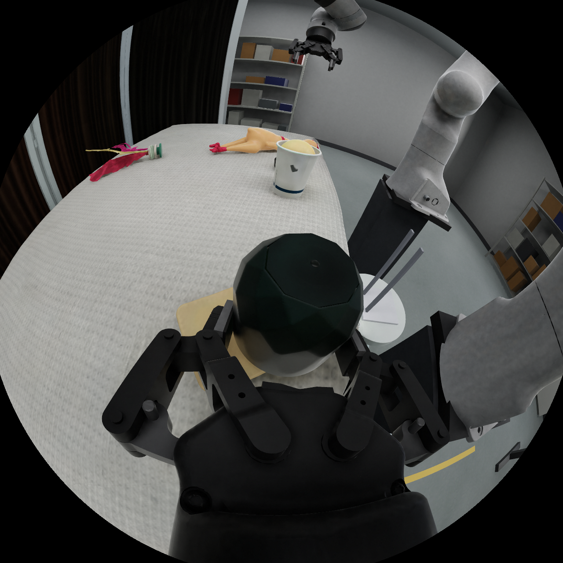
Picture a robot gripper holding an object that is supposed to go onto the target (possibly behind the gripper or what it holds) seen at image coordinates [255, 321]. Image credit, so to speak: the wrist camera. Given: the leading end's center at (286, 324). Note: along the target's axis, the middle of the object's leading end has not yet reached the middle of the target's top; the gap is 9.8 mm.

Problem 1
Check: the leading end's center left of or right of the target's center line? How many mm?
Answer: 22.4 mm right
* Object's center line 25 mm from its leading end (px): (293, 307)
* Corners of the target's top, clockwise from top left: (172, 306), (293, 265), (338, 330), (203, 396)
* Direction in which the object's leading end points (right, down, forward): [-0.18, 0.60, 0.78]
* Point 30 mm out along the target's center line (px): (258, 301)
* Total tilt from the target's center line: 1°
